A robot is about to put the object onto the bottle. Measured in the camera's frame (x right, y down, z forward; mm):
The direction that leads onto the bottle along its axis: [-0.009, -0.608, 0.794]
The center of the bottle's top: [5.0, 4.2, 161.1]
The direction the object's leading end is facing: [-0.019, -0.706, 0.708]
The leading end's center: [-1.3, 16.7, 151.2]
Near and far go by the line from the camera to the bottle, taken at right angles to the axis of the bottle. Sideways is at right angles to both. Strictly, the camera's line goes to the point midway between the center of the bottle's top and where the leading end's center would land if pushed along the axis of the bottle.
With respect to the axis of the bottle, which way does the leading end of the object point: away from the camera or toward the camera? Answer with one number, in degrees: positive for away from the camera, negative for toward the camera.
-7
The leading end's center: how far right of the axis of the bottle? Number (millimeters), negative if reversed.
-6.6
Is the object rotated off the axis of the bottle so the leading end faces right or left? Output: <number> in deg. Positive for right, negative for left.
0
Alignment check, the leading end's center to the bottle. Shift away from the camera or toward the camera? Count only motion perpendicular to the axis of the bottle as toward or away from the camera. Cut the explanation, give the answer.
Toward
